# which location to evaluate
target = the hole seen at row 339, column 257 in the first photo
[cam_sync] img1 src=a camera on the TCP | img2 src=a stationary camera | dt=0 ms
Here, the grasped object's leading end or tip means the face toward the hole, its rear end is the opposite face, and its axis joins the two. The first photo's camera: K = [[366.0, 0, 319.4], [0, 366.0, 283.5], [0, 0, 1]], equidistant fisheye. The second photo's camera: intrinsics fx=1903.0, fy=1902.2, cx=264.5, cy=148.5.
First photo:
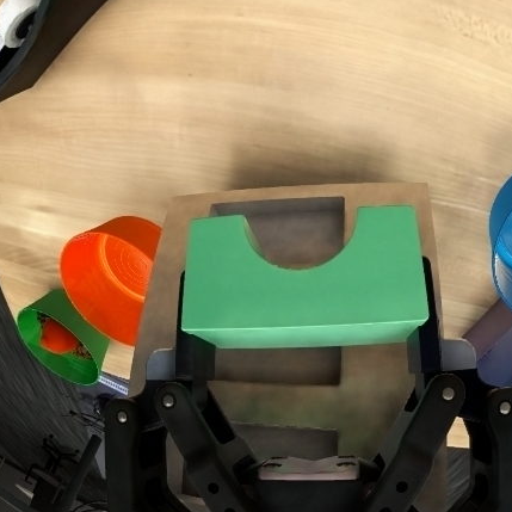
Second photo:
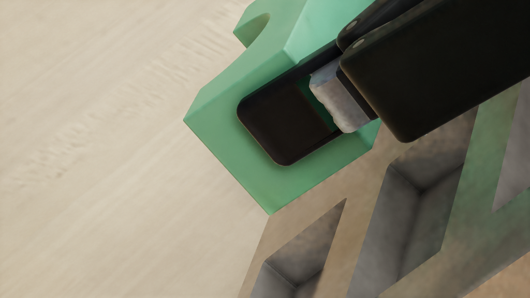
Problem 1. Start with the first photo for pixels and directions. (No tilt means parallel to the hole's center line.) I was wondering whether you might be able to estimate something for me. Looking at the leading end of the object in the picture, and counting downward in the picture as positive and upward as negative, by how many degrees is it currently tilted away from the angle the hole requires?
-6°
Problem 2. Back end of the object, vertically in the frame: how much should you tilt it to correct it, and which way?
6°, up
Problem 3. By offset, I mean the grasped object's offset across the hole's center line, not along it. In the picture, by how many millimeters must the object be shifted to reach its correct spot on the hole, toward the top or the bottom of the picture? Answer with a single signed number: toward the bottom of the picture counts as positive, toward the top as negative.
+10 mm
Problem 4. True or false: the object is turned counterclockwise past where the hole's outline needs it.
True
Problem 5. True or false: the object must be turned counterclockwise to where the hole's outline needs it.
False
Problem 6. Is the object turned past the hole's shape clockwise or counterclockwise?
counterclockwise
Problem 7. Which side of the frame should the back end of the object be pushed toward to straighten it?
Left
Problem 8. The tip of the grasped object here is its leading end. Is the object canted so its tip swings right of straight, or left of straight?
Left
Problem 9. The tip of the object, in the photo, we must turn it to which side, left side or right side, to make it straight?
right
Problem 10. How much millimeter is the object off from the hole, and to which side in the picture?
28 mm to the right
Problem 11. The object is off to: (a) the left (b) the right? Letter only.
b
